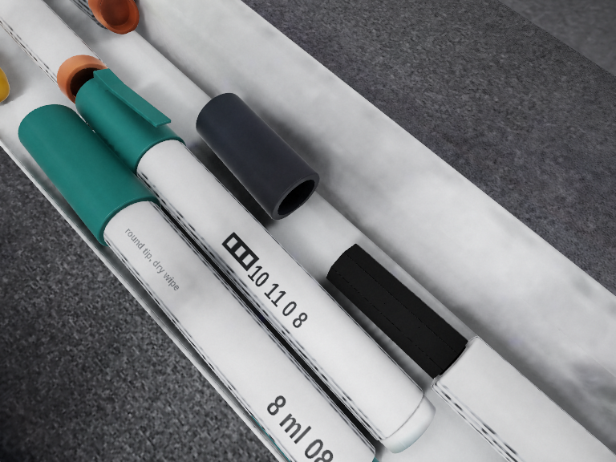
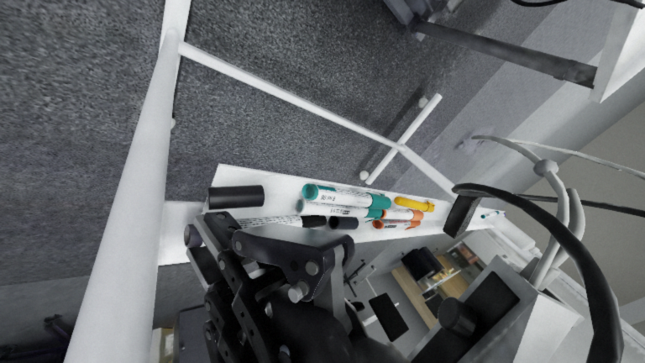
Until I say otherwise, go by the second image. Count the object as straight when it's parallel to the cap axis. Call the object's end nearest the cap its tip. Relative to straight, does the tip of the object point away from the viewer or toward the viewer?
away

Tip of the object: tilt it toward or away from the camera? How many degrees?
Toward, 3°

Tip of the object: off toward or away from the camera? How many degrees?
Away, 3°

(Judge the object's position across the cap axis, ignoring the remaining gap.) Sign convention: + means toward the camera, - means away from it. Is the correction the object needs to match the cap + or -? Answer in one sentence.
The correction is -.

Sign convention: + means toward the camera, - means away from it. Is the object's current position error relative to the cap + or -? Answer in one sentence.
The error is +.

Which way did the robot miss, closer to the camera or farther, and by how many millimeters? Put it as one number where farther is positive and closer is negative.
-5.0 mm

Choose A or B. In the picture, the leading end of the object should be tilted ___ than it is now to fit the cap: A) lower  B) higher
A

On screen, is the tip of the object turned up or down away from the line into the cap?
up

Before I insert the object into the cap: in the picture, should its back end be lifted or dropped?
Lifted

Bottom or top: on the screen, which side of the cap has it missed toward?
top

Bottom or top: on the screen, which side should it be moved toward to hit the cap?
bottom
